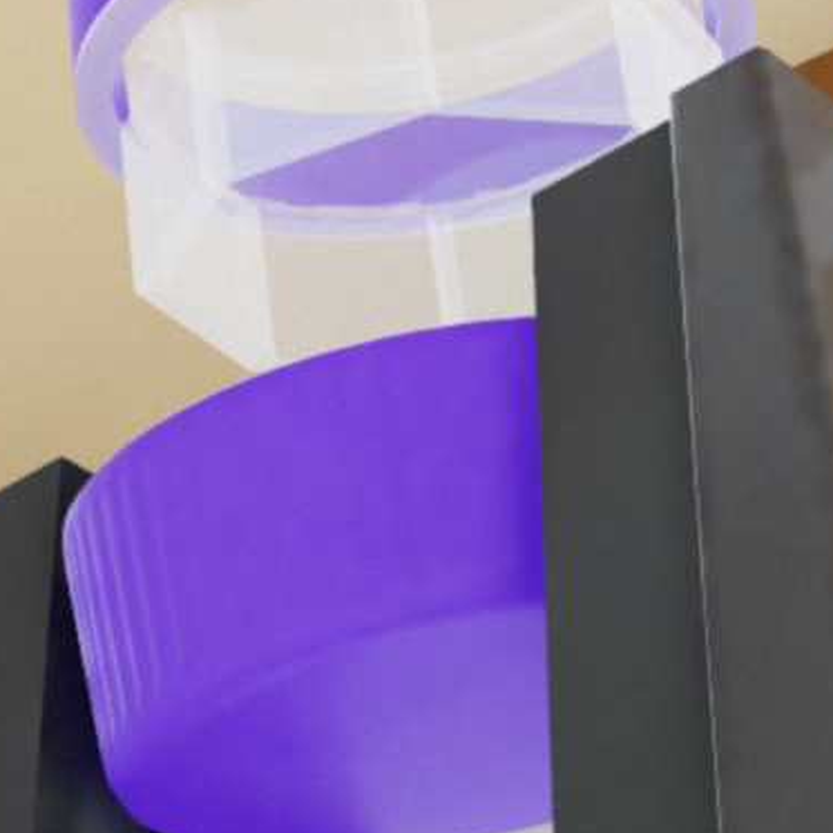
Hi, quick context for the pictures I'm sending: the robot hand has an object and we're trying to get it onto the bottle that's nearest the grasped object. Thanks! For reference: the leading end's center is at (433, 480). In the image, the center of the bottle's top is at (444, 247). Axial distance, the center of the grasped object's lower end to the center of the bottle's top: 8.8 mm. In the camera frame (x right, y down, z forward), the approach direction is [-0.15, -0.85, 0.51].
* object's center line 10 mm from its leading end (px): (474, 695)
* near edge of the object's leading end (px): (410, 327)
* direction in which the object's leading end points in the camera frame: [-0.20, -0.85, 0.49]
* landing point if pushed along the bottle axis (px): (409, 302)
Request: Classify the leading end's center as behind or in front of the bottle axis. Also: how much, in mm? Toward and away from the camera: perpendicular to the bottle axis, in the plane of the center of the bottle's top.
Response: behind, 5.0 mm
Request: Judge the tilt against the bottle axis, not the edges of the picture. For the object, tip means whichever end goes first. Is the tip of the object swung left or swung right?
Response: It's swung left.
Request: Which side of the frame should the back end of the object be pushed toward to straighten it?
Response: Left
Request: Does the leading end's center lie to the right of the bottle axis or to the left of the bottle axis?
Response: left
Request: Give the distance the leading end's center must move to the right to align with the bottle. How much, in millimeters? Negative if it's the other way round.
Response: 1.9
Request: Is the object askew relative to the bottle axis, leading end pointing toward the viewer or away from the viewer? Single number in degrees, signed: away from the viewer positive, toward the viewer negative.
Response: -1
